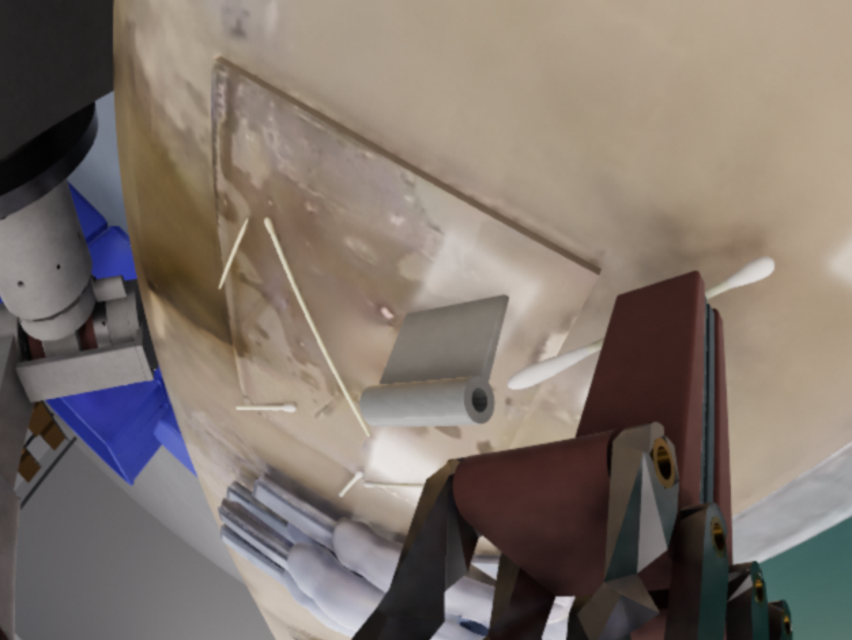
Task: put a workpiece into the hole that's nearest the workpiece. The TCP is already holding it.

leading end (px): (508,385)
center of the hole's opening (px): (479,400)
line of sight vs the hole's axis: 50°
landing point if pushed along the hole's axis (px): (481,387)
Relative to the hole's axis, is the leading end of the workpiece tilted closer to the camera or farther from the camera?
closer
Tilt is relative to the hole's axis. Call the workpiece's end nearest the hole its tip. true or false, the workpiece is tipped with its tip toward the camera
true
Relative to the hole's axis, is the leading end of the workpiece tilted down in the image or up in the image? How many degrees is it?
down, 17°
